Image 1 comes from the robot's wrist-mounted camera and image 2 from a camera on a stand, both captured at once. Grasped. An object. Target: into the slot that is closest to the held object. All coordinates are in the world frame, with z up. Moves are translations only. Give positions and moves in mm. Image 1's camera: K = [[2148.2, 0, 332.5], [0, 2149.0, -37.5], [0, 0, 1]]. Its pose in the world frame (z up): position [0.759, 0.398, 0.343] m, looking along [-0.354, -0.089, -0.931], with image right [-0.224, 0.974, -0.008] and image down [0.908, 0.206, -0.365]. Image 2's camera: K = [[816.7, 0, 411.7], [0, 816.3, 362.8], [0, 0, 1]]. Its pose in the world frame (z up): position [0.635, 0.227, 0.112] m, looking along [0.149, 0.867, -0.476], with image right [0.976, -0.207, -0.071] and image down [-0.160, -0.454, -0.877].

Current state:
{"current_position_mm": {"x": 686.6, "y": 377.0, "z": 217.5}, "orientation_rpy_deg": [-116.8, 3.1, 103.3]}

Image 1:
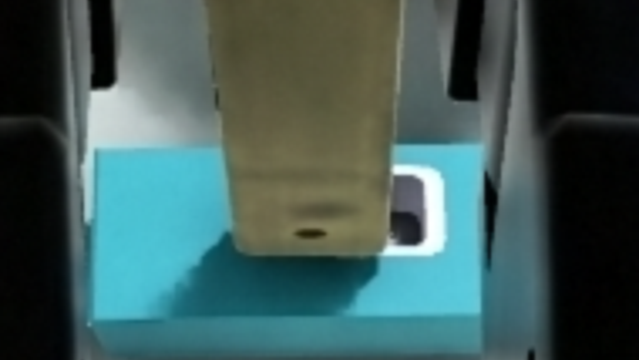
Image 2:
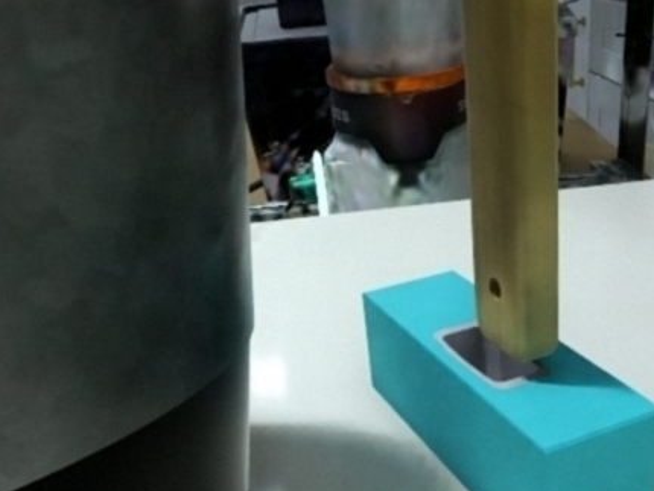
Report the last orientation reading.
[-116.8, 3.1, 103.3]

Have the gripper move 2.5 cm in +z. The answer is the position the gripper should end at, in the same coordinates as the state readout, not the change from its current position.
{"x": 686.6, "y": 377.0, "z": 242.5}

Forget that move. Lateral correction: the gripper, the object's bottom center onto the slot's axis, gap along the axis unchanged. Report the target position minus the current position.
{"x": -5.0, "y": 3.5, "z": 0.0}
